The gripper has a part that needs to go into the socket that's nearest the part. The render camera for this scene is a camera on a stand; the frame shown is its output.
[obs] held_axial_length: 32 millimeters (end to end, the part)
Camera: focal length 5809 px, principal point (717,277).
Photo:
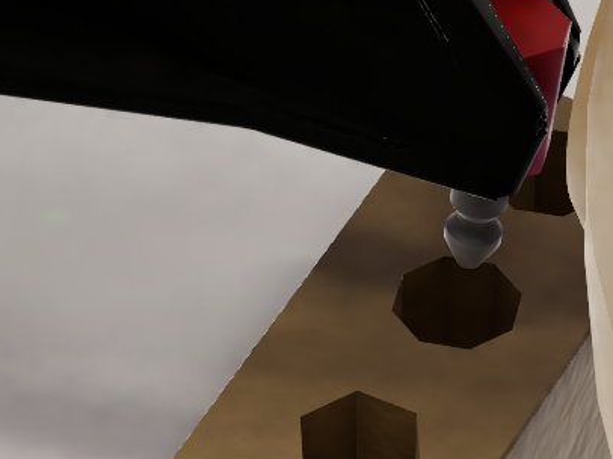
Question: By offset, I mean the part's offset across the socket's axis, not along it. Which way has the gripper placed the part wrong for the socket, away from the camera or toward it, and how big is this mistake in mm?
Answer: Toward the camera, 5.8 mm.
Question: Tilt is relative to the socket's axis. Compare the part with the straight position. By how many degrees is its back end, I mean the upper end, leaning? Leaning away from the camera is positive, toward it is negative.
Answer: +7.9°
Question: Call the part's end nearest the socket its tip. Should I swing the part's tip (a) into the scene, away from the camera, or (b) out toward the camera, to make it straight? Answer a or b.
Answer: a
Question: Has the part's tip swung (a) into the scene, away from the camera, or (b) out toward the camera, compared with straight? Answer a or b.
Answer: b
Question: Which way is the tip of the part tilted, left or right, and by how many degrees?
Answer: Left, 6.6 degrees
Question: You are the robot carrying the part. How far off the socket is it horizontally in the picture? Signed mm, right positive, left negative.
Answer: +1.0 mm
